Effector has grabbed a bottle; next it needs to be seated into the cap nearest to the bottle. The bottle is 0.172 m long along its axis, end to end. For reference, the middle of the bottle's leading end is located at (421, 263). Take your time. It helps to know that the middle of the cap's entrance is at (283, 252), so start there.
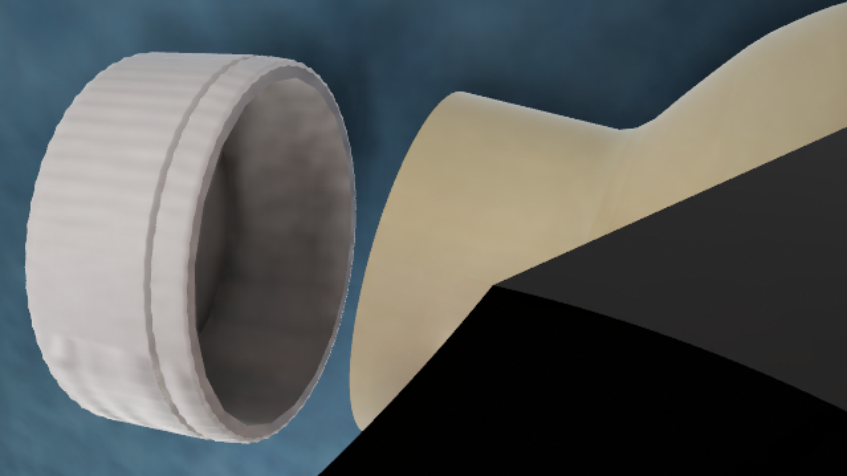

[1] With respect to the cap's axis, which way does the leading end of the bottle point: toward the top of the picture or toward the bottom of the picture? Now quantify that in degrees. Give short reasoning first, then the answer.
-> Leading end at (421, 263)
10 mm back along its center line: (517, 290)
If it were straight, that would be at (518, 275)
The difference has a component of 15.7 px toward the bottom of the picture
At about 10.33 px/mm, that's 15.7 / 10.33 = 1.5 mm
Its back end leans asin(1.5 / 10) = 9° that way, so its leading end points toward the top of the picture
Answer: up, 9°

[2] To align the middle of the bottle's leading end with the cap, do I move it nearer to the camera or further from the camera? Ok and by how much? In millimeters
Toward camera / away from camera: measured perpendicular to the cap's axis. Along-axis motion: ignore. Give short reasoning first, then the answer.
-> Leading end at (421, 263), cap at (283, 252)
Gap along the axis ≈ 16.6 mm
Pushed straight in, it lands at (270, 246)
Its miss has a component of 14.3 px nearer to the camera
Scale that way ≈ 4.17 px/mm
Offset = 14.3 / 4.17 = 3.4 mm
Answer: further, 3.4 mm

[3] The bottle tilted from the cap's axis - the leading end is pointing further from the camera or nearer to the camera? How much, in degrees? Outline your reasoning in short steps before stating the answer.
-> If it were straight, the bottle would be seen about 72° from end-on
It's seen about 75° from end-on
Its back end leans 75 - 72 = 3° further from the camera, so its leading end points nearer to the camera
Answer: nearer, 3°

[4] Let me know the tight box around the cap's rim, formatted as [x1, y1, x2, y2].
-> [194, 78, 351, 424]

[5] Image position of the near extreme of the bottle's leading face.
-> (368, 259)

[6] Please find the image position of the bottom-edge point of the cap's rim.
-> (262, 426)

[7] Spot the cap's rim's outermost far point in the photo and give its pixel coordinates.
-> (348, 259)

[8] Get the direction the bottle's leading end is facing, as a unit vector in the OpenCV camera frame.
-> [-0.94, -0.26, 0.23]

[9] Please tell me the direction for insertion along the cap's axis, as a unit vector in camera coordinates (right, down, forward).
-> [-0.95, -0.10, 0.29]
